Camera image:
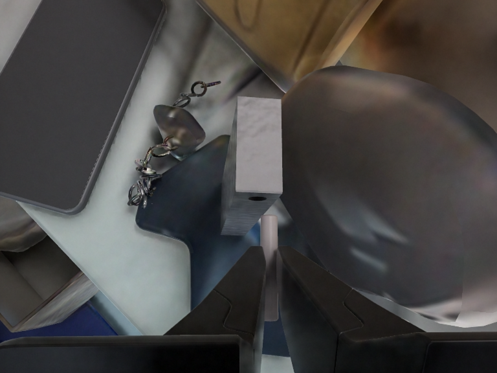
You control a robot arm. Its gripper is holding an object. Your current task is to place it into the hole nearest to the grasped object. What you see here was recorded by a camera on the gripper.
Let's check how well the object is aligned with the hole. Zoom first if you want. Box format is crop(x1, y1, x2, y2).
crop(190, 160, 330, 300)
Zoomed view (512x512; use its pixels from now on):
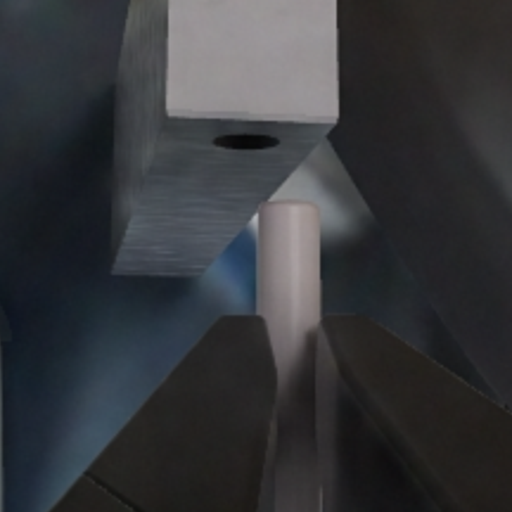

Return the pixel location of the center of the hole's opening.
[246, 142]

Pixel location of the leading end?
[288, 202]

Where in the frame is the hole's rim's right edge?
[280, 142]

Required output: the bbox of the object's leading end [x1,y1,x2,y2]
[258, 199, 318, 205]

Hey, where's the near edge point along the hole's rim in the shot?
[245, 133]

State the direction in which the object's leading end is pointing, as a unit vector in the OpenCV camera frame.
[0.01, -0.98, 0.19]

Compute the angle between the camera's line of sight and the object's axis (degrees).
84

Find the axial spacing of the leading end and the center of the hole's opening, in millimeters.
5.1

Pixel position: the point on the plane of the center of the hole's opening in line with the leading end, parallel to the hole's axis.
[288, 147]

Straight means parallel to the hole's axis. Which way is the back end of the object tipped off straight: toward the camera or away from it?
The back end is tipped away from the camera.

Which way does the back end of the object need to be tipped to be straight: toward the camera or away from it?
The back end needs to be tipped toward the camera.

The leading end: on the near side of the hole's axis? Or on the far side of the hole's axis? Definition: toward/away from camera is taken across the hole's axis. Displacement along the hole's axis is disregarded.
far side

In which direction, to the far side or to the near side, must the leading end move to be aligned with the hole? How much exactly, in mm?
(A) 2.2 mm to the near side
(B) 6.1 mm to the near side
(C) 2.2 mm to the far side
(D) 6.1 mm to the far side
A
